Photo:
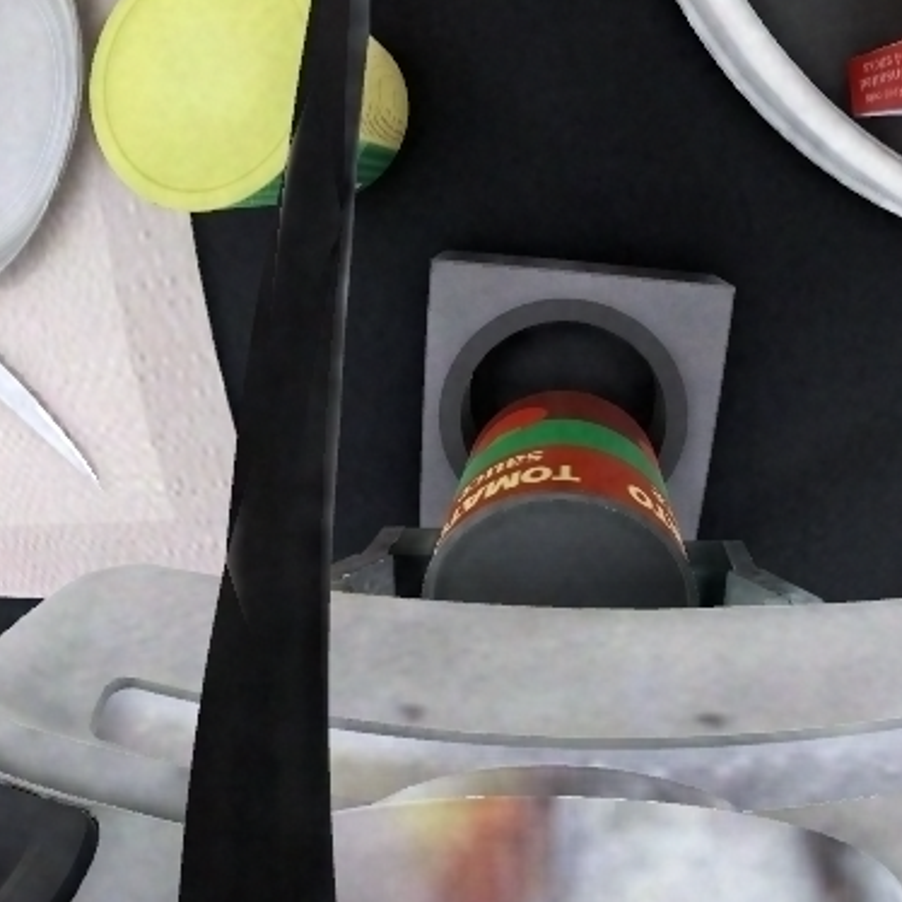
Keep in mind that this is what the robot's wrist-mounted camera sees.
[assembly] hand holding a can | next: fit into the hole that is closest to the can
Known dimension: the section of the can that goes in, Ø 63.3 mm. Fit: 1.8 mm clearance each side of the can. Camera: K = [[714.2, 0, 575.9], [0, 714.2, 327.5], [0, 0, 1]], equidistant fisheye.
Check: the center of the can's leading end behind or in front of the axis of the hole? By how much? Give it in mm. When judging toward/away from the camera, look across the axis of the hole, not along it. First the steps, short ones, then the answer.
Leading end at [562, 481], hole at [563, 422]
Gap along the axis ≈ 0.9 mm
Pushed straight in, it lands at [562, 480]
Its miss has a component of 57.9 px away from the viewer
Scale that way ≈ 2.84 px/mm
Offset = 57.9 / 2.84 = 20.4 mm
=> behind, 20.4 mm
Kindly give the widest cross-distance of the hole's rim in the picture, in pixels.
206 px
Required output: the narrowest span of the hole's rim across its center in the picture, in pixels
194 px
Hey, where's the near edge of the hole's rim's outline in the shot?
[559, 320]
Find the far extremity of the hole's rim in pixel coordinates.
[567, 515]
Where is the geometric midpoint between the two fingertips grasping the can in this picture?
[560, 565]
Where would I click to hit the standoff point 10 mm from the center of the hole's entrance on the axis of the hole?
[564, 433]
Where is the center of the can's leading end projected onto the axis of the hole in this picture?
[563, 423]
